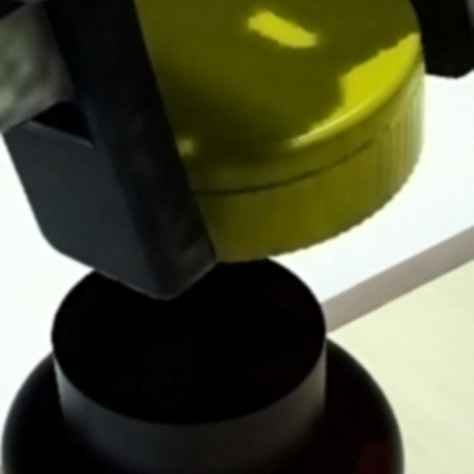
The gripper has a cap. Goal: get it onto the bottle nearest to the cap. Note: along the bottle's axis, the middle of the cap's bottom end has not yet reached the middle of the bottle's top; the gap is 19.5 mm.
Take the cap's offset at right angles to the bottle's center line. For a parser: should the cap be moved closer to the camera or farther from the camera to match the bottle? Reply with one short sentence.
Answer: It should be moved closer to the camera.
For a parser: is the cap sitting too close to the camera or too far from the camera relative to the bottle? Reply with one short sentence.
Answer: It is too far from the camera.
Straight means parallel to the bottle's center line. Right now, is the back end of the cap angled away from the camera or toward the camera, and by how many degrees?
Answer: Toward the camera, 4.4 degrees
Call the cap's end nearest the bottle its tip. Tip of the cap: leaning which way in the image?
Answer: Right
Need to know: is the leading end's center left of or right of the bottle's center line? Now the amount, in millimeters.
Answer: right, 6.8 mm
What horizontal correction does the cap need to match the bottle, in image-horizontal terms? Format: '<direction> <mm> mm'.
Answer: left 6.8 mm
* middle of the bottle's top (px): (183, 327)
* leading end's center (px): (234, 141)
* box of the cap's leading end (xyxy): [61, 35, 424, 263]
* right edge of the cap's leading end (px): (423, 118)
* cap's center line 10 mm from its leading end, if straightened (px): (231, 69)
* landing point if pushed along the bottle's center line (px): (238, 265)
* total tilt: 5.5°
